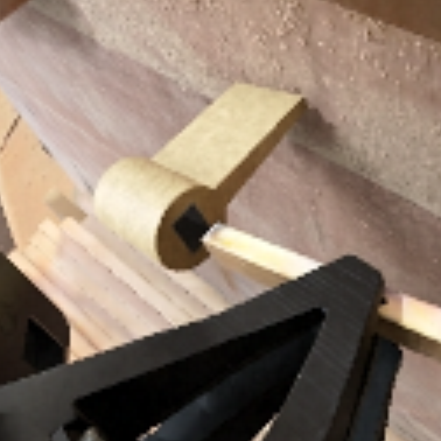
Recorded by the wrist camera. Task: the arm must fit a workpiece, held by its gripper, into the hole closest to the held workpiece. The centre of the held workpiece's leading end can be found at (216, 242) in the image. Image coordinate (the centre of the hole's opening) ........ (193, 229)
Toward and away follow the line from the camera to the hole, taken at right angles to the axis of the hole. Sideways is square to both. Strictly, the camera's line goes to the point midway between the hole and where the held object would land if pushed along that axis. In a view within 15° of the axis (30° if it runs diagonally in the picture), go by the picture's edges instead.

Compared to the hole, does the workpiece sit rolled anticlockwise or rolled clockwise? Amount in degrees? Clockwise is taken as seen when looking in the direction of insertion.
Hard to tell from this view: probably between 17 deg clockwise and 12 deg anticlockwise. A closer look or another angle would help.

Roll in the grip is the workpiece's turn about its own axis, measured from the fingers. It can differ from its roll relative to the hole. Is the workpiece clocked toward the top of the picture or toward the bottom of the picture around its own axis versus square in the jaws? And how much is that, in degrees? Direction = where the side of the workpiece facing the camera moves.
Can't tell exactly from this view: probably between 16 deg up and 14 deg down. A closer look or another angle would help.

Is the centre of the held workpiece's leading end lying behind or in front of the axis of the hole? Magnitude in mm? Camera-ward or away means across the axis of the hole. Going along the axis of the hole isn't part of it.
in front, 0.2 mm

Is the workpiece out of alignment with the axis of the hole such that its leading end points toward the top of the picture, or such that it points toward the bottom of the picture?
down

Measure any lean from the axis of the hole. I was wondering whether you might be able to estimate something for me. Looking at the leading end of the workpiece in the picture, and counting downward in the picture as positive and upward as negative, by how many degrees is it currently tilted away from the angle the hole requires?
+5°

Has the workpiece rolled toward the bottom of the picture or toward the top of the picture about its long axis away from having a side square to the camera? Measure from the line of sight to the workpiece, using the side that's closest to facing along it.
up
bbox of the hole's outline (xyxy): [172, 203, 212, 253]
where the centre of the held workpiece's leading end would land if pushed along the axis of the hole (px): (192, 229)
